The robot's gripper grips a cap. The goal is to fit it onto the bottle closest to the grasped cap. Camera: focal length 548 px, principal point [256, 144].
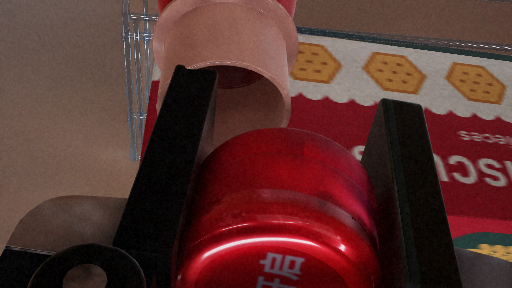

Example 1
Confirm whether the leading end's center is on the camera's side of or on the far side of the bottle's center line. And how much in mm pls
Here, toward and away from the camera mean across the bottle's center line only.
0.8 mm to the far side
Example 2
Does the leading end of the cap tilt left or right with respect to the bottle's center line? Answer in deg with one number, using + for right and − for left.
8
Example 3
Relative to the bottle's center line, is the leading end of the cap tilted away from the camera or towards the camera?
Away
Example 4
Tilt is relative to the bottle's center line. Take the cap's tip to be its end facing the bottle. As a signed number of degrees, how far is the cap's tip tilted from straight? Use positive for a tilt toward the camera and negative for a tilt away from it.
-13°
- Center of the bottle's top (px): [224, 113]
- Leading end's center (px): [283, 201]
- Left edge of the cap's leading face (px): [193, 195]
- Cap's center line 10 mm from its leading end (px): [278, 248]
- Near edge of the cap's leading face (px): [287, 124]
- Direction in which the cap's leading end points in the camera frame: [0.11, -0.58, 0.81]
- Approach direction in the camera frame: [-0.03, -0.75, 0.66]
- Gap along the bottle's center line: 18.5 mm
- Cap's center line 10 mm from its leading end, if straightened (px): [287, 258]
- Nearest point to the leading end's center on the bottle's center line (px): [223, 199]
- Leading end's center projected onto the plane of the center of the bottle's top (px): [276, 115]
